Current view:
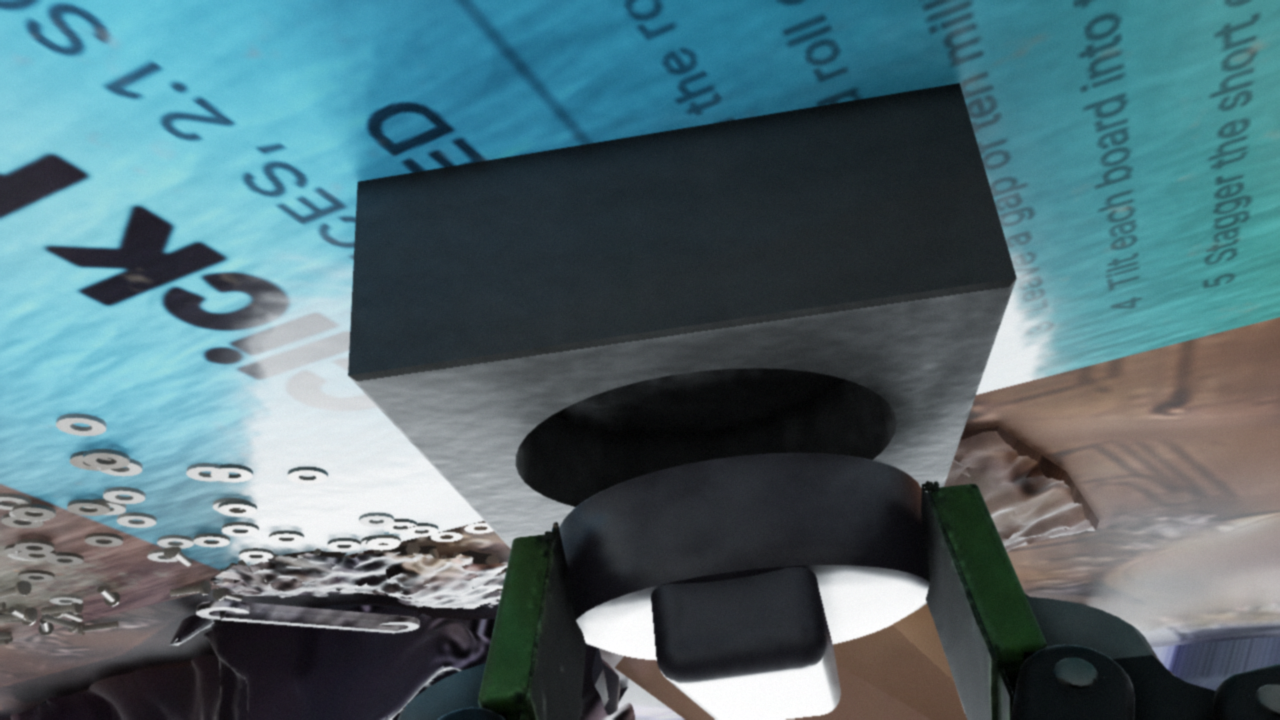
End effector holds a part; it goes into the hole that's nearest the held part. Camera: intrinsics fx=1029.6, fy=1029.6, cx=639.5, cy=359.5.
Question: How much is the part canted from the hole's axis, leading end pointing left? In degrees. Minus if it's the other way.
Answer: 0
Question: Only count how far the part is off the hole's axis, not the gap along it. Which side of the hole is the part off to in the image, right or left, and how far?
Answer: Right, 4.1 mm
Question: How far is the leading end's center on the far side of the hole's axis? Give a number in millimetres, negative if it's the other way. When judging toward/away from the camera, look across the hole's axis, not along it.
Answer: 10.5
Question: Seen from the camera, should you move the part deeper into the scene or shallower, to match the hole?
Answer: Shallower
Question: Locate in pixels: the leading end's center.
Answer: (738,520)
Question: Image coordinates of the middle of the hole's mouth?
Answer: (705,453)
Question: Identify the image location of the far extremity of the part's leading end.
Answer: (743,567)
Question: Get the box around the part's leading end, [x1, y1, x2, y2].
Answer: [557, 451, 922, 571]
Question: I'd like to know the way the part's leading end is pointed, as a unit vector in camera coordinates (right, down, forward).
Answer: [-0.08, -0.89, 0.45]
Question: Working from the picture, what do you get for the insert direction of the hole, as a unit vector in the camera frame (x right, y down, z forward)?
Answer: [-0.08, -0.89, 0.45]
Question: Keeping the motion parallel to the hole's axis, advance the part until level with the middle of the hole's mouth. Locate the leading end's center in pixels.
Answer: (732,472)
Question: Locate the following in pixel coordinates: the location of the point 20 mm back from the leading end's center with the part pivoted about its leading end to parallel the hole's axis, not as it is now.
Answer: (754,638)
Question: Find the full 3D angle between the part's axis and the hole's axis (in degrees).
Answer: 0
